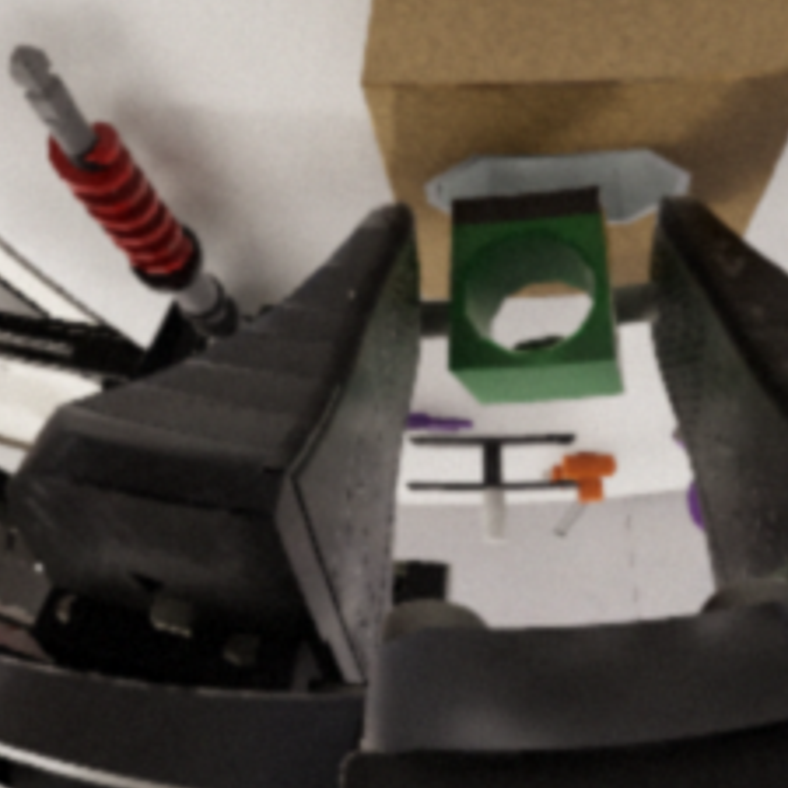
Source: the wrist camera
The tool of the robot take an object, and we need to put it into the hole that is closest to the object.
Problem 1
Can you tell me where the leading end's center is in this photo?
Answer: (534, 220)
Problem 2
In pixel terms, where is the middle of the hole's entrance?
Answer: (558, 193)
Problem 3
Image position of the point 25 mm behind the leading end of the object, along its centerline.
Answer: (541, 370)
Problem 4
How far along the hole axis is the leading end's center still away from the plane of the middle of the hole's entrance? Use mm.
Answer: 3.6 mm
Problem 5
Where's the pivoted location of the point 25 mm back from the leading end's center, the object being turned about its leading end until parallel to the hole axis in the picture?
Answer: (542, 370)
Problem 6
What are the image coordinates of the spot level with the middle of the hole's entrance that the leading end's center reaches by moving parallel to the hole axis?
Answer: (533, 200)
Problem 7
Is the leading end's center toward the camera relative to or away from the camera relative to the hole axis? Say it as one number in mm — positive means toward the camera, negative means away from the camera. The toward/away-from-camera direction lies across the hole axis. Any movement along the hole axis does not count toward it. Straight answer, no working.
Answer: -2.3
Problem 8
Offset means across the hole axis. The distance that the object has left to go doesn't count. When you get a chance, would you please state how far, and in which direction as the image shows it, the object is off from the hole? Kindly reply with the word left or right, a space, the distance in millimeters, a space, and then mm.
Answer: left 4.0 mm
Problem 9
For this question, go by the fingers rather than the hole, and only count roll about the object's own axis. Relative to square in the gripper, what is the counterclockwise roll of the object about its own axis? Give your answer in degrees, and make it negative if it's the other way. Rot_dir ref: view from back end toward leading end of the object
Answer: +9.0
